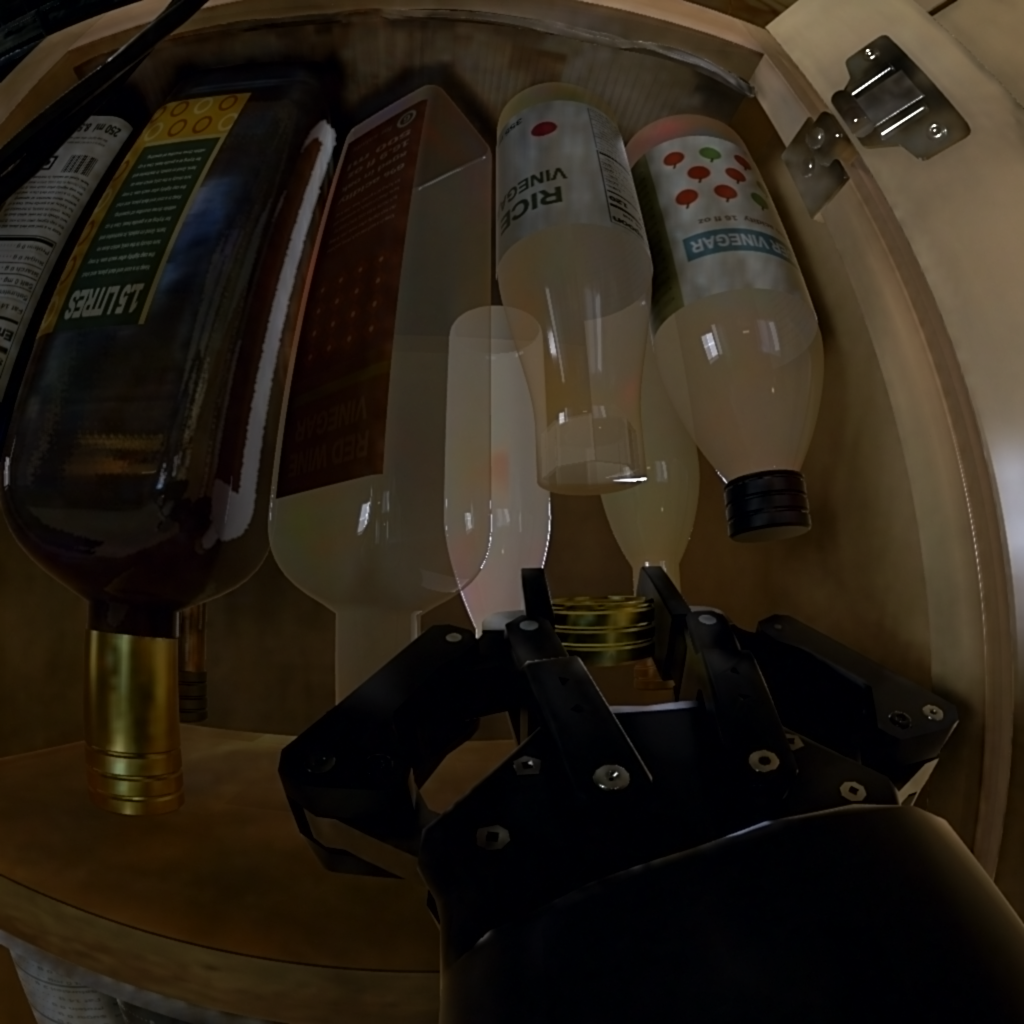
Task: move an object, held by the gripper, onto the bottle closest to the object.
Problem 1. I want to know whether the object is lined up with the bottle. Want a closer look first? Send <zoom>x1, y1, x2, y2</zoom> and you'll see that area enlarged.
<zoom>410, 400, 710, 700</zoom>
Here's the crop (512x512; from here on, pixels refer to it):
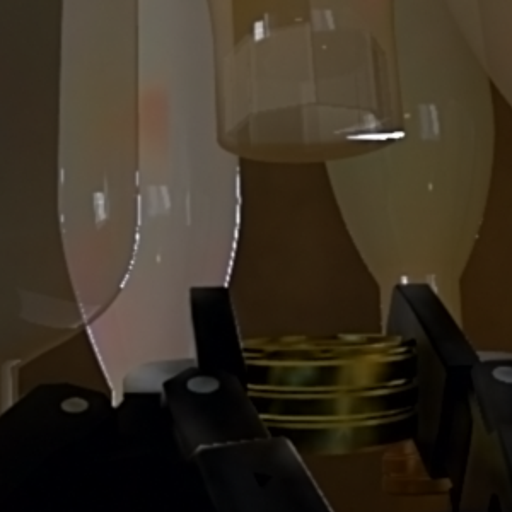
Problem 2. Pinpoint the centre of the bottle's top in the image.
[310, 136]
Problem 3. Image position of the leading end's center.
[321, 340]
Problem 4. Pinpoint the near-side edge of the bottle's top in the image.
[308, 105]
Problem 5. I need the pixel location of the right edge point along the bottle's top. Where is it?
[405, 131]
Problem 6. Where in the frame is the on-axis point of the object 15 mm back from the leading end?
[322, 423]
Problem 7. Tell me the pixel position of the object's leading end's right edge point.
[416, 337]
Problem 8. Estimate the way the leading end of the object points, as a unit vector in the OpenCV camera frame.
[-0.02, -0.99, 0.11]
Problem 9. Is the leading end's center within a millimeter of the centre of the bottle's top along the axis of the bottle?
No
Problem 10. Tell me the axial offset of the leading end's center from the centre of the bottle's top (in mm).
33.6 mm
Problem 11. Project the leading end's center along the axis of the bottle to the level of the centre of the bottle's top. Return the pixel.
[312, 160]
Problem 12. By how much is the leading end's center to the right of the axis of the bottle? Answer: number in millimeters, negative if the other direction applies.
0.1
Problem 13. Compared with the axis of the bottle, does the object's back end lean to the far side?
Yes
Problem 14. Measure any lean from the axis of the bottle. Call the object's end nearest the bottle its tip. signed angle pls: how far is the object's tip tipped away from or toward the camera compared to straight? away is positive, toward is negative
-8°
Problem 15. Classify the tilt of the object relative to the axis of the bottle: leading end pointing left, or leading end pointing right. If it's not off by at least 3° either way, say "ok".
ok
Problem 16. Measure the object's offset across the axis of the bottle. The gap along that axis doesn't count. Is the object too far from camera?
Yes
